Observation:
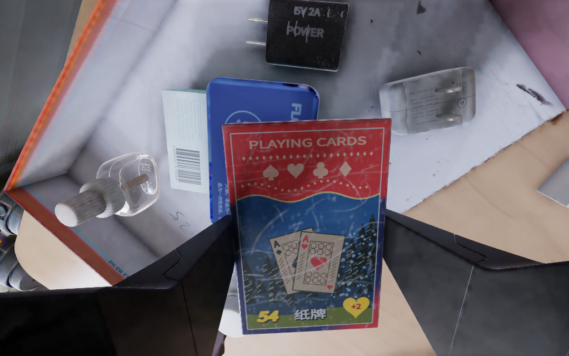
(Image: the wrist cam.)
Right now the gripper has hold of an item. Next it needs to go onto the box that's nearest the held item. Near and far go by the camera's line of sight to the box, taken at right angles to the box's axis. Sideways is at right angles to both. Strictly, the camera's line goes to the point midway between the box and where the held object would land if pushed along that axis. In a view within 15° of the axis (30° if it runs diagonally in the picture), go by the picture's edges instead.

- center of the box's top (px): (257, 168)
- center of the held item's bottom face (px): (303, 219)
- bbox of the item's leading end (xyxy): [229, 117, 372, 305]
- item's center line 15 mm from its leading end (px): (307, 234)
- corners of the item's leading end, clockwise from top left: (229, 122), (372, 117), (363, 298), (245, 305)
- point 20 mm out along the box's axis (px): (245, 180)
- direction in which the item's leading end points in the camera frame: [-0.04, -0.25, 0.97]
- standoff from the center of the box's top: 26.8 mm
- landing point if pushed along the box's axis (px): (309, 195)
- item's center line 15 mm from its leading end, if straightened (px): (299, 238)

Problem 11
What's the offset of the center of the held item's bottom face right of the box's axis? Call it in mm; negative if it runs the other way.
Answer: 32.7

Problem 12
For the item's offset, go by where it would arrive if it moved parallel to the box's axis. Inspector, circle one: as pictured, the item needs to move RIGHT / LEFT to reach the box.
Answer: Left

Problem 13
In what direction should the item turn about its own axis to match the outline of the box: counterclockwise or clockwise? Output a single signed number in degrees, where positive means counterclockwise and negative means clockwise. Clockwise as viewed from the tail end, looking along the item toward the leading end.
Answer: -7

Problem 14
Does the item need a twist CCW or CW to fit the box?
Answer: It needs a 7° twist CW.

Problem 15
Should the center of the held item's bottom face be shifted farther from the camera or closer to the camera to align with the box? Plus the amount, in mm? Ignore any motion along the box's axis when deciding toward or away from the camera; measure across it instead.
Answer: closer, 0.2 mm

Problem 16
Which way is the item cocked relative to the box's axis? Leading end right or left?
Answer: left

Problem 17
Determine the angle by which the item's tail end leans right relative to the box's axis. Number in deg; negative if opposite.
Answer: 9

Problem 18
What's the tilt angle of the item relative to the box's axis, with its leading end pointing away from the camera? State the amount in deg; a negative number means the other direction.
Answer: 11

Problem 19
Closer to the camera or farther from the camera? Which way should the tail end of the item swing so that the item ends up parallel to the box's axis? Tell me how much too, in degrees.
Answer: farther, 11°
